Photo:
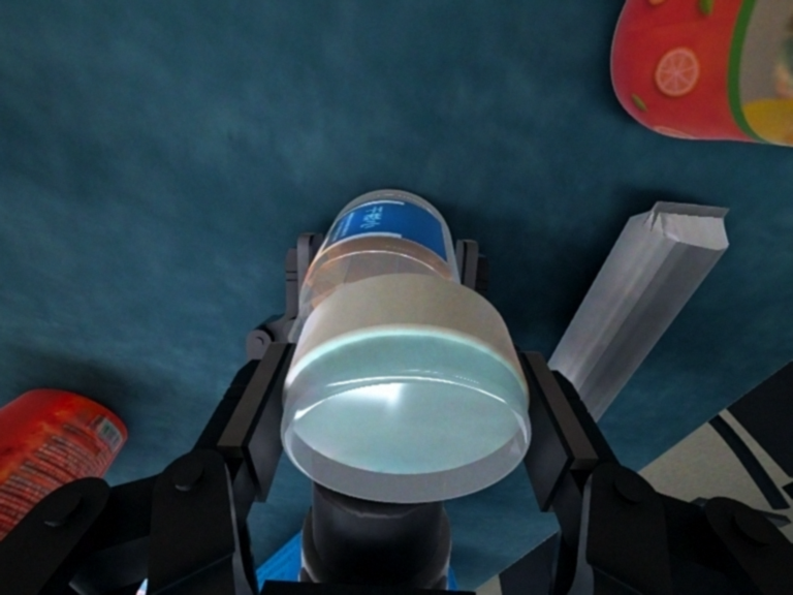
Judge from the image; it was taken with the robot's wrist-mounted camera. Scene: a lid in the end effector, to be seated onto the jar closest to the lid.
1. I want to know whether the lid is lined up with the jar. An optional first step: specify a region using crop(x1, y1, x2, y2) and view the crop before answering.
crop(200, 115, 680, 595)
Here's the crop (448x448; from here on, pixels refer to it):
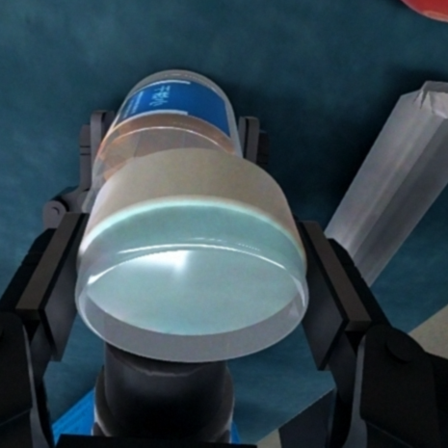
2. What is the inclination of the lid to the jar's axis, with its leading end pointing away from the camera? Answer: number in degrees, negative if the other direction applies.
-3
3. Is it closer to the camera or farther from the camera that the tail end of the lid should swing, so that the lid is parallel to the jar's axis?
Closer
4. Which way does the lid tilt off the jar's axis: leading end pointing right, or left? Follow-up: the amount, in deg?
Left, 2 degrees
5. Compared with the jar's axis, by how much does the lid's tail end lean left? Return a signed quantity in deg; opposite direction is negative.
-2
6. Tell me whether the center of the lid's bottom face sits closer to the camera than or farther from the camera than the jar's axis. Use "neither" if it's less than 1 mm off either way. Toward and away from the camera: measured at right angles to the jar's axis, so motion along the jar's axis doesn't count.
Closer
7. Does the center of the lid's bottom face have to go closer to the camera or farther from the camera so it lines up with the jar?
Farther
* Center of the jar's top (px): (164, 224)
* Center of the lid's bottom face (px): (190, 227)
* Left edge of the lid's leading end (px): (93, 222)
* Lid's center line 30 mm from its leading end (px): (190, 309)
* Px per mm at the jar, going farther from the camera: 2.0
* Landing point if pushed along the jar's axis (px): (190, 219)
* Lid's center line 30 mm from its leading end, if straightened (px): (188, 305)
